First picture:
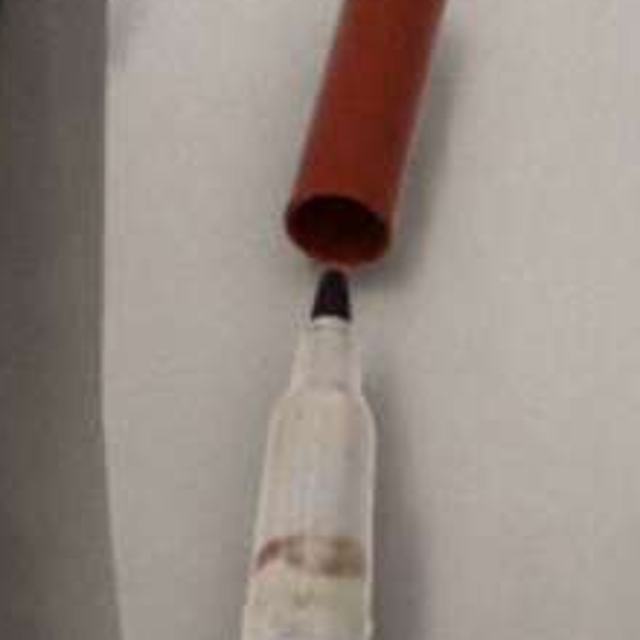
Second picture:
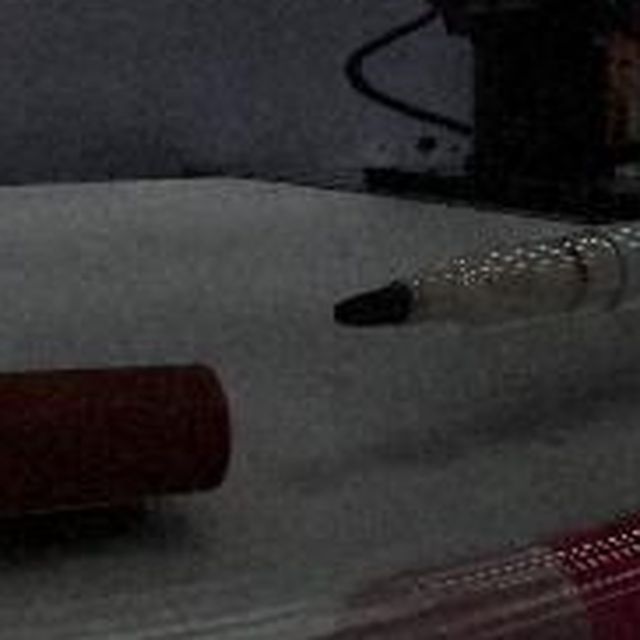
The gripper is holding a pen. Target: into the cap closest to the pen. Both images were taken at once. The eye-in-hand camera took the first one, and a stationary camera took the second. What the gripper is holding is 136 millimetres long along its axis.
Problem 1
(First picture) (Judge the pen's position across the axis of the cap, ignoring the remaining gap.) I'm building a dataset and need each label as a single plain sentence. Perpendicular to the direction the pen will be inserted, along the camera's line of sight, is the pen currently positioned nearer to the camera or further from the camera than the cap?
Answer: It is positioned nearer to the camera.
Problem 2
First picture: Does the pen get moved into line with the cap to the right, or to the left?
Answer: left
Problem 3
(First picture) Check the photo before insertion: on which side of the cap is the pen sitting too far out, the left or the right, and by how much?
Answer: The right, 0.7 mm
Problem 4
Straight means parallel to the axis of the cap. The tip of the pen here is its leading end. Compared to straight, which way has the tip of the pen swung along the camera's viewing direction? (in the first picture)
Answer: Away from the camera
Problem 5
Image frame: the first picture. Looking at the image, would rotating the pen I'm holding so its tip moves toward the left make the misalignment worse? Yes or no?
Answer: Yes
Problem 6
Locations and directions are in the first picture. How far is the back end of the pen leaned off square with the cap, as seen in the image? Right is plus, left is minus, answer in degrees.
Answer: 6.8°
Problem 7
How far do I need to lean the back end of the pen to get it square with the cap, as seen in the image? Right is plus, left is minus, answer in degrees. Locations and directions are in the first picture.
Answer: -6.8°
